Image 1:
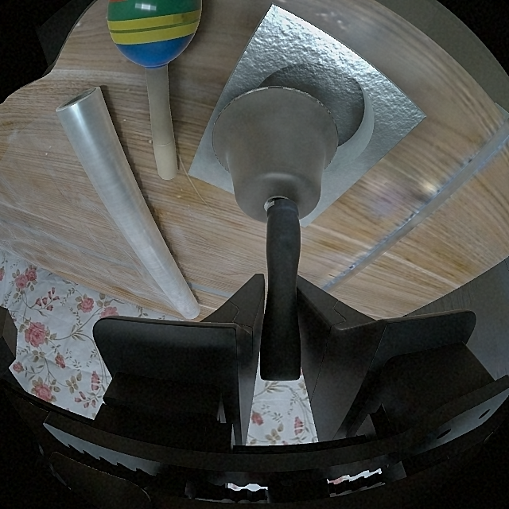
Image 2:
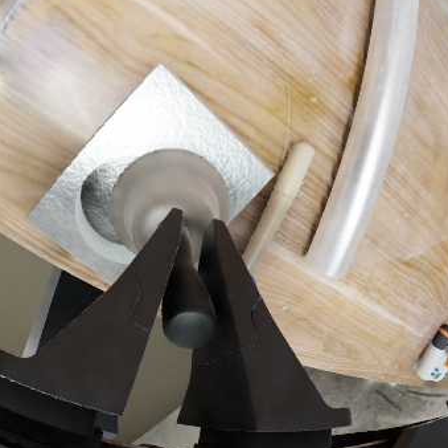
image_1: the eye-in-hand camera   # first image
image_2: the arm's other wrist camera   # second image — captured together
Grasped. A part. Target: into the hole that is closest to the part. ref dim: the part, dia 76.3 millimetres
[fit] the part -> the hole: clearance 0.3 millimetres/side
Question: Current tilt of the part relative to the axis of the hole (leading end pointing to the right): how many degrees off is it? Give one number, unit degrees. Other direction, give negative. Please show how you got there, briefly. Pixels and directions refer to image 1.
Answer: Leading end at (275, 142)
50 mm back along its center line: (278, 204)
If it were straight, that would be at (266, 196)
The difference has a component of 12.2 px to the right
At about 2.16 px/mm, that's 12.2 / 2.16 = 5.6 mm
Its tail end leans asin(5.6 / 50) = 6° that way, so its leading end points to the left
So: -6

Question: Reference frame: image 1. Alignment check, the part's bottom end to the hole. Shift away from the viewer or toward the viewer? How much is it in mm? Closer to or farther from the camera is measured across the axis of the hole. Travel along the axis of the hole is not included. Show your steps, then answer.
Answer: Image 1: leading end at (275, 142), hole at (311, 123)
Image 2: leading end at (170, 208), hole at (133, 213)
Let g be the gap along the axis, d the offset away from image 1's camera, and s the offset to the right in image 1
s ≈ -21.2 mm
In image 1 it looks 10.2 mm out along the axis: 0.42 g + 0.89 d + 0.15 s = 10.2
In image 2 it looks -2.0 mm out along the axis: 0.38 g - 0.9 d - 0.22 s = -2.0
Solving: g = 8.5 mm, d = 11.0 mm
So: toward, 11.0 mm

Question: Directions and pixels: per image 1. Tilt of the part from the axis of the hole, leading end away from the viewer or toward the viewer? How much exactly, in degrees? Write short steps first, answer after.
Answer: Leading end at (275, 142)
50 mm back along its center line: (278, 204)
If it were straight, that would be at (266, 196)
The difference has a component of 7.9 px away from the viewer
At about 1.57 px/mm, that's 7.9 / 1.57 = 5.0 mm
Its tail end leans asin(5.0 / 50) = 6° that way, so its leading end points toward the viewer
So: toward, 6°

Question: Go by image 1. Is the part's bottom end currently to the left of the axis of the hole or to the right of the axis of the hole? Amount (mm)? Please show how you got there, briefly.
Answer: Leading end at (275, 142), hole at (311, 123)
Gap along the axis ≈ 8.3 mm
Pushed straight in, it lands at (276, 136)
Its miss has a component of 34.6 px to the left
Scale that way ≈ 1.63 px/mm
Offset = 34.6 / 1.63 = 21.2 mm
So: left, 21.2 mm
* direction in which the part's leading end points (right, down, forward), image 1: [0.03, -0.88, 0.48]
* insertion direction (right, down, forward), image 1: [0.15, -0.82, 0.55]
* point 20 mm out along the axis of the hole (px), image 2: (134, 226)
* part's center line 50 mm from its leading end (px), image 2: (174, 234)
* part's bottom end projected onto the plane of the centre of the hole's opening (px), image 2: (168, 204)

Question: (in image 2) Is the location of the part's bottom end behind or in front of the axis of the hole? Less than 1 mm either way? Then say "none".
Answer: in front

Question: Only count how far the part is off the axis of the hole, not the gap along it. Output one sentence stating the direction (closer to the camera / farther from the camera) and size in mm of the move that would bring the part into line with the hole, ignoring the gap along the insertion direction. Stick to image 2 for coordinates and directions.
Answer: Move it 1.9 mm farther from the camera.
